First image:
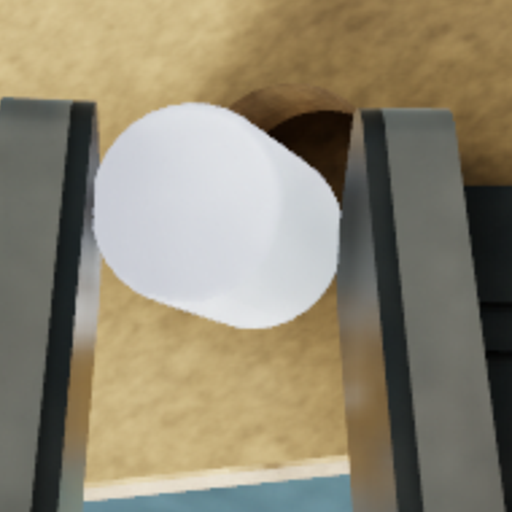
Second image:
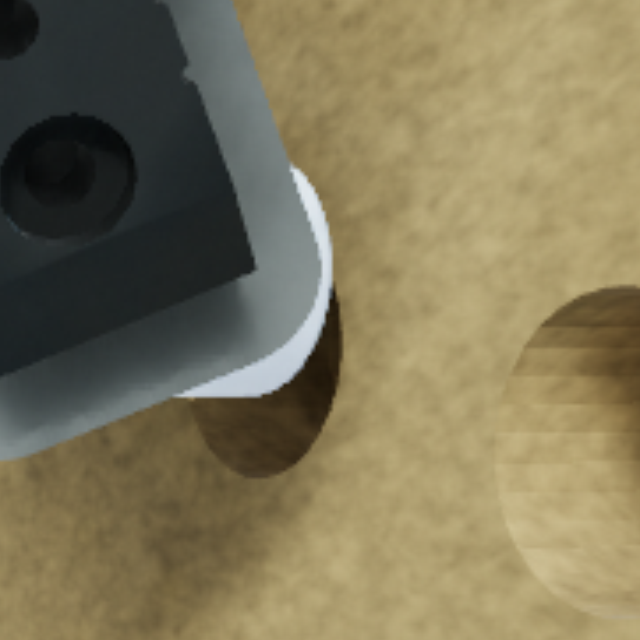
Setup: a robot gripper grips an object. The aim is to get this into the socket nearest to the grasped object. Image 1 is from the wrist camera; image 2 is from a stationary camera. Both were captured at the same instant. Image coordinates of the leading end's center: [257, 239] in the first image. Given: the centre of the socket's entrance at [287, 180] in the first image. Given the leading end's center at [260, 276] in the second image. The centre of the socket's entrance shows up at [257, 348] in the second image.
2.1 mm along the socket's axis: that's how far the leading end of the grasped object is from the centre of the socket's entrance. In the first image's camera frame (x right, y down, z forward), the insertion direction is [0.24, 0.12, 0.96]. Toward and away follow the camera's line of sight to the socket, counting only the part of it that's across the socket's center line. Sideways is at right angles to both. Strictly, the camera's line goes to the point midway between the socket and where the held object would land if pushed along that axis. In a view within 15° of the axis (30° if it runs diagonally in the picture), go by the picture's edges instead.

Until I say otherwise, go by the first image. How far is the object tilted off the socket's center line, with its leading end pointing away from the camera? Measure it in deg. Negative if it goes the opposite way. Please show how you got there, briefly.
If it were straight, the object would be seen about 18° from end-on
It's seen about 18° from end-on
Its back end leans 18 - 18 = 0°
Final answer: 0
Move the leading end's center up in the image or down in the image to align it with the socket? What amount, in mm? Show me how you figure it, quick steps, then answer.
Leading end at [257, 239], socket at [287, 180]
Gap along the axis ≈ 2.1 mm
Pushed straight in, it lands at [264, 242]
Its miss has a component of 65.0 px down in the image
Scale that way ≈ 12.11 px/mm
Offset = 65.0 / 12.11 = 5.4 mm
Final answer: 5.4 mm up
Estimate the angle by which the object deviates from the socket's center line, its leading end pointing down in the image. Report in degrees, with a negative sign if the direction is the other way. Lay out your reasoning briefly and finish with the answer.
Leading end at [257, 239]
10 mm back along its center line: [221, 220]
If it were straight, that would be at [220, 221]
The difference has a component of 1.4 px up in the image
At about 13.11 px/mm, that's 1.4 / 13.11 = 0.1 mm
Its back end leans asin(0.1 / 10) = 1° that way, so its leading end points down in the image
Final answer: 1
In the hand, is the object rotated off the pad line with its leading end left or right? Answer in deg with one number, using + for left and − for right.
-19
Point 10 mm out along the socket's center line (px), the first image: [252, 159]
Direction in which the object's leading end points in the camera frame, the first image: [0.24, 0.13, 0.96]
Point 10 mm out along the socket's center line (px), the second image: [117, 348]
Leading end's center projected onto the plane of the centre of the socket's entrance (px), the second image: [291, 276]
